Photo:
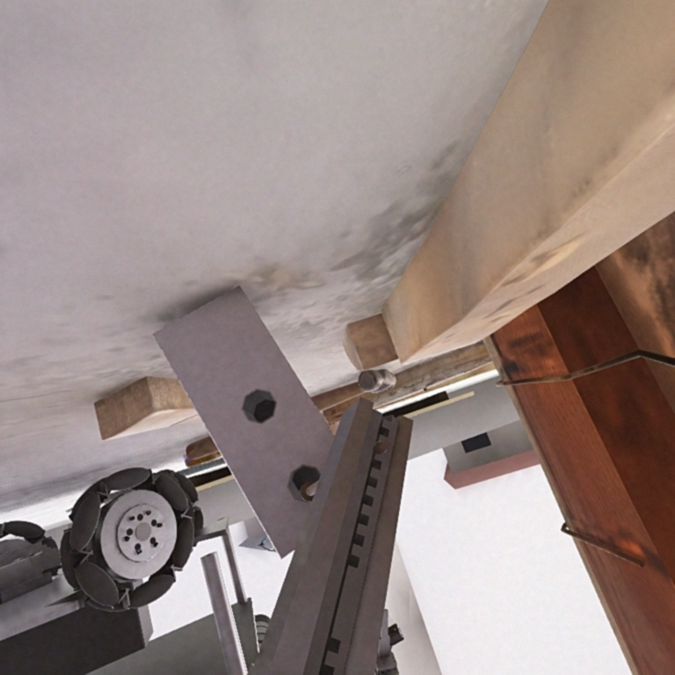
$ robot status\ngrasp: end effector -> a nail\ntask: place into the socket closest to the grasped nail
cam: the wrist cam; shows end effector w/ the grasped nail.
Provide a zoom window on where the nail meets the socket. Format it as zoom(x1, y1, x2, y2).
zoom(270, 440, 370, 540)
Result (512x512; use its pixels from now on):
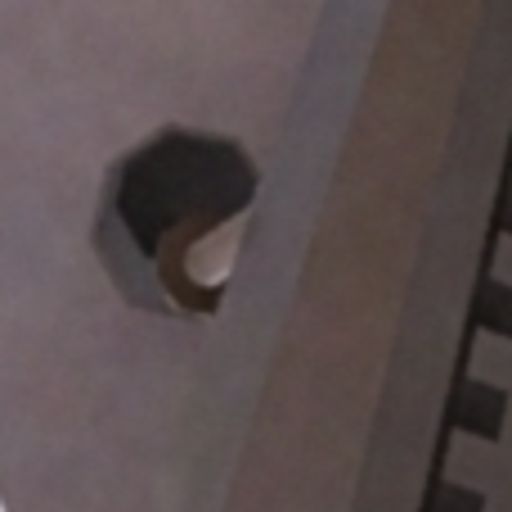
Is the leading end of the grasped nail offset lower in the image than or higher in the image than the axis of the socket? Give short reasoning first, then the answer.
Leading end at [200, 265], socket at [183, 221]
Gap along the axis ≈ 3.4 mm
Pushed straight in, it lands at [200, 261]
Its miss has a component of 39.9 px down in the image
Scale that way ≈ 15.75 px/mm
Offset = 39.9 / 15.75 = 2.5 mm
Answer: lower
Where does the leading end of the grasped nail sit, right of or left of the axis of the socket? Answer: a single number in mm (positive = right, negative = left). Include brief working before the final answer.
Leading end at [200, 265], socket at [183, 221]
Gap along the axis ≈ 3.4 mm
Pushed straight in, it lands at [200, 261]
Its miss has a component of 17.7 px right
Scale that way ≈ 14.8 px/mm
Offset = 17.7 / 14.8 = 1.2 mm
Answer: 1.2
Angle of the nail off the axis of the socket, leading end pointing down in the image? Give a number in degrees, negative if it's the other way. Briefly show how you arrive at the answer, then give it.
Leading end at [200, 265]
10 mm back along its center line: [245, 237]
If it were straight, that would be at [200, 281]
The difference has a component of 42.7 px up in the image
At about 17.24 px/mm, that's 42.7 / 17.24 = 2.5 mm
Its rear end leans asin(2.5 / 10) = 14° that way, so its leading end points down in the image
Answer: 14
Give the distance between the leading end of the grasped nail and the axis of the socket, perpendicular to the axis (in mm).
2.8 mm
